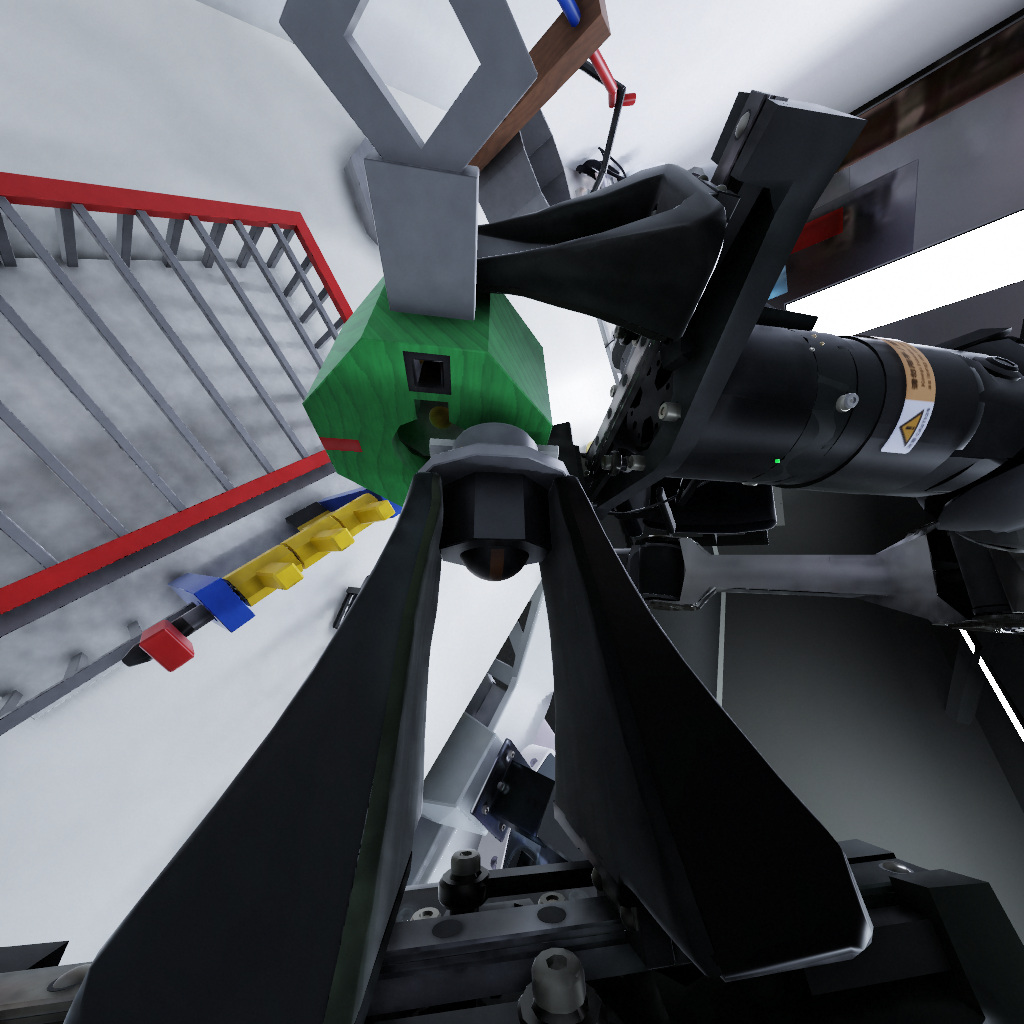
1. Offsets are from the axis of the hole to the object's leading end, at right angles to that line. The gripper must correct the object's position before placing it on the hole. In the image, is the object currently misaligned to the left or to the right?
To the right

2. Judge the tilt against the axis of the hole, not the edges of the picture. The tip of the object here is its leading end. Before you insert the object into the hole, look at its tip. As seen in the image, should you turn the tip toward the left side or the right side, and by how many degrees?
The right side, 2 degrees

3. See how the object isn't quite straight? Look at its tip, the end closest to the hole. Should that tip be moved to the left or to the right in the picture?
Right

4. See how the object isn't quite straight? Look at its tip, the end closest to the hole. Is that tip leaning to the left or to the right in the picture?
Left

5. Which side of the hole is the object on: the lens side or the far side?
the lens side

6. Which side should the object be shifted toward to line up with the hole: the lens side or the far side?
the far side

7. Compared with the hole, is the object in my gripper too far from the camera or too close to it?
It's too close to the camera.

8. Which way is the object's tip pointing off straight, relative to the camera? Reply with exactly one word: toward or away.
toward
